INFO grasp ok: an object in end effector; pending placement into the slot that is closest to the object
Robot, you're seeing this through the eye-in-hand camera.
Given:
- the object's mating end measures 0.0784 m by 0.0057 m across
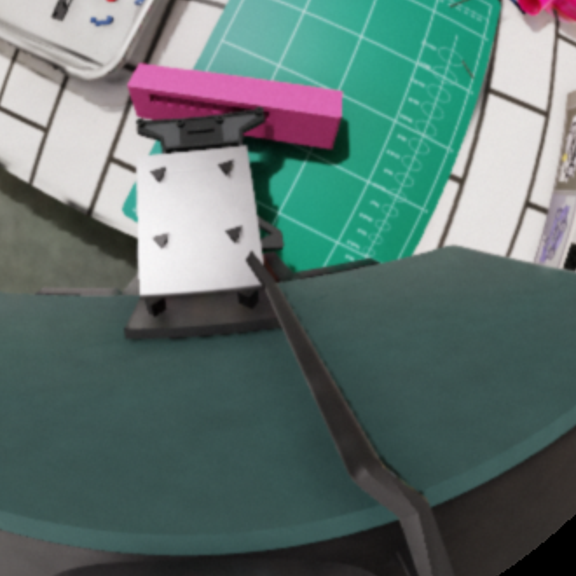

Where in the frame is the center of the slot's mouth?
[207, 107]

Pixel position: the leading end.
[199, 115]

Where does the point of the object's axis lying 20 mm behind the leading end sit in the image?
[201, 141]

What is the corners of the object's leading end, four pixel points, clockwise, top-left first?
[136, 118], [262, 106], [262, 112], [138, 124]

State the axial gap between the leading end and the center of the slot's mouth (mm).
15.9 mm

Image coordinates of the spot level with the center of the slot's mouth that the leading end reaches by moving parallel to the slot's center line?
[206, 96]

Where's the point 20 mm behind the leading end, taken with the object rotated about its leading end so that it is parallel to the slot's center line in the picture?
[190, 140]

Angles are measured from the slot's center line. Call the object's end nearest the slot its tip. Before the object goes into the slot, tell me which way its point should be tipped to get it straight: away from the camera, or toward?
Toward

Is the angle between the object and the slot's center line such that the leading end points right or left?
left

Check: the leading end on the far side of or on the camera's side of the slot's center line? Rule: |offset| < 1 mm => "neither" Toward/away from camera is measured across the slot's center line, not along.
camera's side

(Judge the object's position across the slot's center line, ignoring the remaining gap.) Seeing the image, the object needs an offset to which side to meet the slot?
The right

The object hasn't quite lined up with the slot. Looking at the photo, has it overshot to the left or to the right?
It has overshot to the left.

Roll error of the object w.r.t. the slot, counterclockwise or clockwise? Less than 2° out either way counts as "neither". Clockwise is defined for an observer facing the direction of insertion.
neither

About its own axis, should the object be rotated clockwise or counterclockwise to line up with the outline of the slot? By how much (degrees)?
0°
